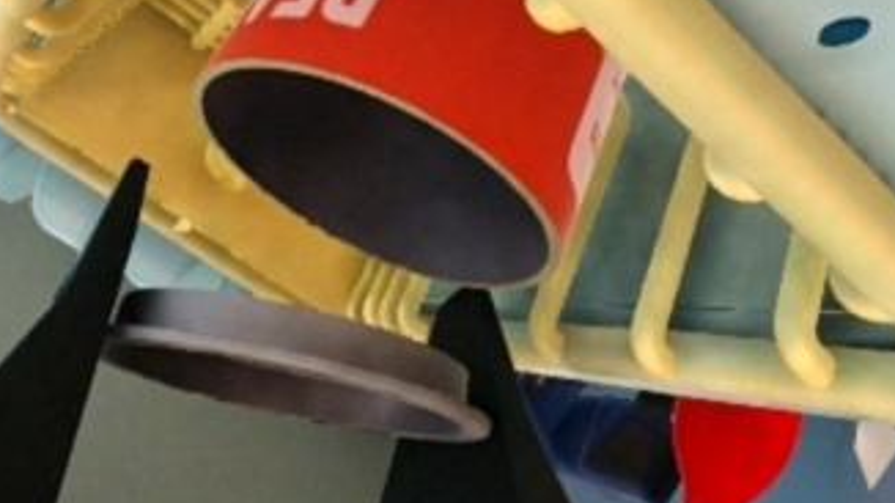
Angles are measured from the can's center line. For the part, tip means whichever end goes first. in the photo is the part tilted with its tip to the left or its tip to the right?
left
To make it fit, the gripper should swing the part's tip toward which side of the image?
Right
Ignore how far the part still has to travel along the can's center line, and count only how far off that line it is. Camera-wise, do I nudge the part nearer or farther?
nearer
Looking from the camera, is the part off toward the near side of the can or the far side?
Far side
